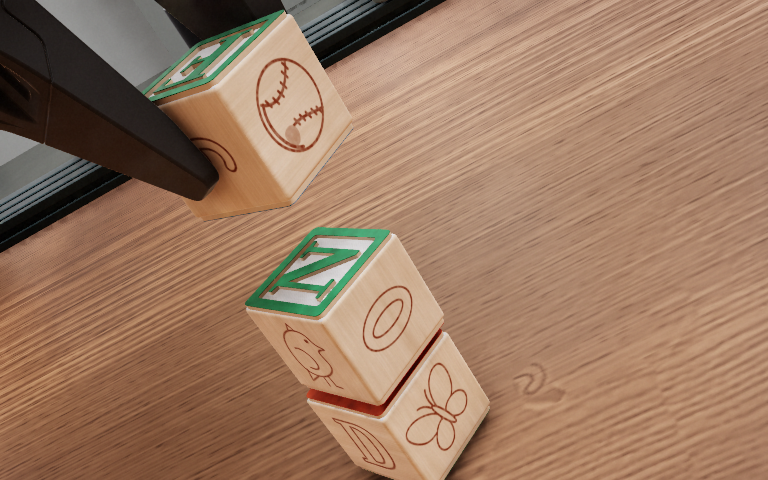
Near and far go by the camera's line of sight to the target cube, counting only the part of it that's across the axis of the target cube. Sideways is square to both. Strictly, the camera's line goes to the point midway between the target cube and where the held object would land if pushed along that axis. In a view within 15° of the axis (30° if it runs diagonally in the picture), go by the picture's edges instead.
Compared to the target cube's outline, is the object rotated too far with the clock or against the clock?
against

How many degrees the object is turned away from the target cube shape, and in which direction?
11° counterclockwise

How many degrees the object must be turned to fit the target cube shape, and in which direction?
11° clockwise

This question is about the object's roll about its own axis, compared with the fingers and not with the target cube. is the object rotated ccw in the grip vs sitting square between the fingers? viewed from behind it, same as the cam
yes

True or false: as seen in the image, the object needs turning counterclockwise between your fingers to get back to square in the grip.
False

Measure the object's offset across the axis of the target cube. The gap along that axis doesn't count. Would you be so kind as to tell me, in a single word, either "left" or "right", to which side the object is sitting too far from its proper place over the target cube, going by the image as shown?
right

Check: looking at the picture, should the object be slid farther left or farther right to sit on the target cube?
Farther left

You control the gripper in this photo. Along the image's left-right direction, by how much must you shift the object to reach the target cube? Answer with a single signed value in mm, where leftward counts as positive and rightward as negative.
+4.9 mm
